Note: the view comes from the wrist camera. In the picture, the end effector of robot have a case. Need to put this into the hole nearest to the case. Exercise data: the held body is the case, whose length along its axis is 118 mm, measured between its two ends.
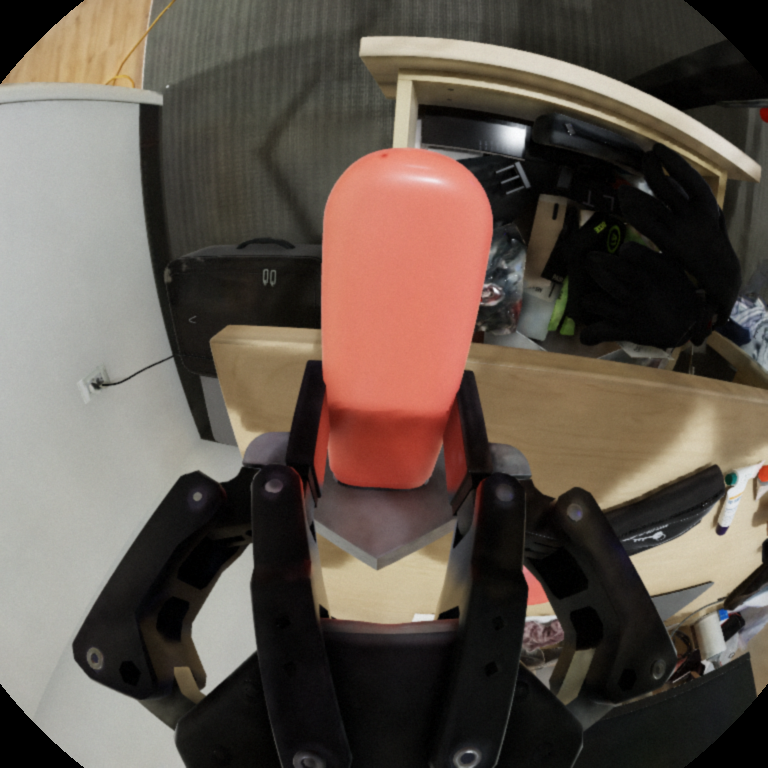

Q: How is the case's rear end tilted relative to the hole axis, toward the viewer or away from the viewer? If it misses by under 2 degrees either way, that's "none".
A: none

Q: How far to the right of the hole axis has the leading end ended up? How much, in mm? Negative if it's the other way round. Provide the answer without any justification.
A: 0

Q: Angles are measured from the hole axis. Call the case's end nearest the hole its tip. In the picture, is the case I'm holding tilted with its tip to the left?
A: Yes

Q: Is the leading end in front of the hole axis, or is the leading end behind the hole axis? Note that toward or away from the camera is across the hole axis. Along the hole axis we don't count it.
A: In front

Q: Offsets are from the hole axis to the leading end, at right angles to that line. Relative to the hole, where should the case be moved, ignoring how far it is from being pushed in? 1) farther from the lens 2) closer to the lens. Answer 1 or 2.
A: 1

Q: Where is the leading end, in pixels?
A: (380, 469)

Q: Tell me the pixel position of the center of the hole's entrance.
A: (381, 470)

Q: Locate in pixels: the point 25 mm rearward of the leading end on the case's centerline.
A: (384, 436)

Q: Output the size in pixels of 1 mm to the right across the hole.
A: 2.2

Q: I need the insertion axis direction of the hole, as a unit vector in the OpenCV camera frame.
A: [-0.01, 0.71, 0.70]

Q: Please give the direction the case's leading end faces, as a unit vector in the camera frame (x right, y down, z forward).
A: [-0.07, 0.70, 0.72]

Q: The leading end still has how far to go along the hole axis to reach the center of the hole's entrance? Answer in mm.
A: 8 mm

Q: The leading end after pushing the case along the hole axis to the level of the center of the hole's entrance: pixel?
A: (380, 478)
